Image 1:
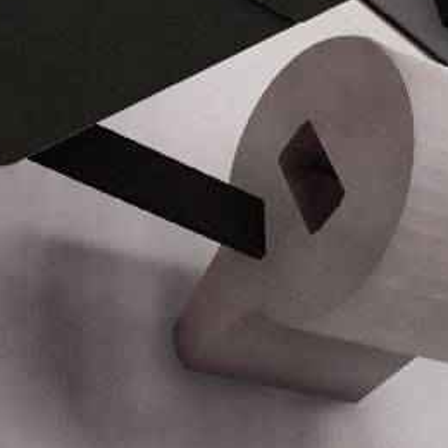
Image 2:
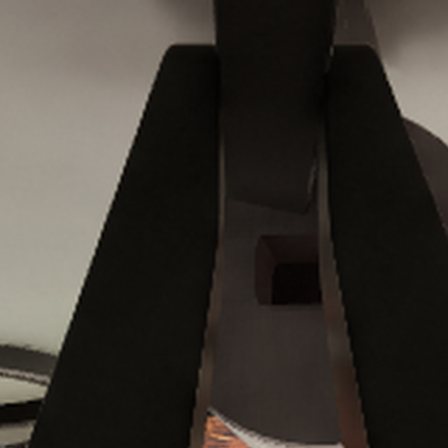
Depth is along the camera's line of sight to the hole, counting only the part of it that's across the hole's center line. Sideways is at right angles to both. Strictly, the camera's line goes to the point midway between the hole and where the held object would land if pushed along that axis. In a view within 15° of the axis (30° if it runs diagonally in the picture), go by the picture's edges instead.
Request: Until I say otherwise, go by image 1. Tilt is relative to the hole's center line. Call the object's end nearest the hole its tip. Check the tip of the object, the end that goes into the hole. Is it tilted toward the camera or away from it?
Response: Toward the camera
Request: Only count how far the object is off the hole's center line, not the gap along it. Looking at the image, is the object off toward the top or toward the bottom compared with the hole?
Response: It's off toward the bottom of the image.
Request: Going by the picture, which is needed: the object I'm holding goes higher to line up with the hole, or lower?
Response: higher
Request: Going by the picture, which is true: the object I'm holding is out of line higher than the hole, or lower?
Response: lower
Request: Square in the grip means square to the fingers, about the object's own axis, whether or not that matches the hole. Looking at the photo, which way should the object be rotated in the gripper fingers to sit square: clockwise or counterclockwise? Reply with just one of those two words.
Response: counterclockwise
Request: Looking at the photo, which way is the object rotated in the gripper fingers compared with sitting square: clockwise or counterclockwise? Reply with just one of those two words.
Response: clockwise
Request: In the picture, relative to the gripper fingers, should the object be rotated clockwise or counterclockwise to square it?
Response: It should be rotated counterclockwise.
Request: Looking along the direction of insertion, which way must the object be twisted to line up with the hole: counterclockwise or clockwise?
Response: counterclockwise
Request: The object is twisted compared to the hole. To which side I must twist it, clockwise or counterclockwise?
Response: Counterclockwise
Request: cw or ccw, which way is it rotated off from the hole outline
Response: cw
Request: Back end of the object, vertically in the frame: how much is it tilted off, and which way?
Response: 7.9°, up
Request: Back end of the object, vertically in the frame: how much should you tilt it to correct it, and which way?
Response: 7.9°, down
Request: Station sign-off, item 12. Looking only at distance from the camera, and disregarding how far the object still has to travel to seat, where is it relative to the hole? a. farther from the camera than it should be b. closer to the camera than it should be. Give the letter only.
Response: b
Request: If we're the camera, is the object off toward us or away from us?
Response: toward us
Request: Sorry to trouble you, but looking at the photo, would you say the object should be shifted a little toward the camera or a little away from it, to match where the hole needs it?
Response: away
